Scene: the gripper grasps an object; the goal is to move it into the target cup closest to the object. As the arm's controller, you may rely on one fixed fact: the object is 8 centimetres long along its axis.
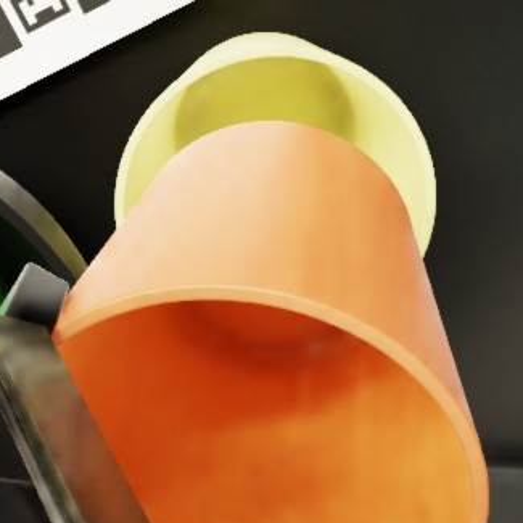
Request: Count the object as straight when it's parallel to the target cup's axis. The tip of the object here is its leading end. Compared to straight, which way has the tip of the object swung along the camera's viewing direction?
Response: Toward the camera
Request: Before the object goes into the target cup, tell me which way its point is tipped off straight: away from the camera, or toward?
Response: Toward
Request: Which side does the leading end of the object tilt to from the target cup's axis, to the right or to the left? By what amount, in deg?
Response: 8.5° right
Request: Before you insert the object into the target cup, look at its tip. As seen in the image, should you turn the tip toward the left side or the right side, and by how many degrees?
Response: The left side, 8.5 degrees
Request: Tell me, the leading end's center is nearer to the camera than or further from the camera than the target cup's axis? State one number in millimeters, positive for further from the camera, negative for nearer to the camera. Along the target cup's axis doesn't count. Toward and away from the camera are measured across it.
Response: -5
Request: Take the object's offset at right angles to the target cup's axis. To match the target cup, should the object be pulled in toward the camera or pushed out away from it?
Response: Pushed out
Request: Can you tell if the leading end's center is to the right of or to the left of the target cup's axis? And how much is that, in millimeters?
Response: 1 mm left
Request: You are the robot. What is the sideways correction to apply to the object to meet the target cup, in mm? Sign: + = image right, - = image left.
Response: +1 mm
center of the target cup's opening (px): (274, 210)
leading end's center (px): (273, 247)
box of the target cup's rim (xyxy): [124, 57, 425, 347]
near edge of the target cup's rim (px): (254, 58)
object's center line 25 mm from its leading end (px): (262, 311)
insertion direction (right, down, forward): [0.02, -0.45, 0.89]
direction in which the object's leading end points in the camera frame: [0.14, -0.59, 0.80]
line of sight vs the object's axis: 29.6°
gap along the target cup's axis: 39 mm
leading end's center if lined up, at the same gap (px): (282, 268)
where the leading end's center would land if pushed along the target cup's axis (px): (267, 192)
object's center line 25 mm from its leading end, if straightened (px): (279, 292)
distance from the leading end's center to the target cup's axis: 5 mm
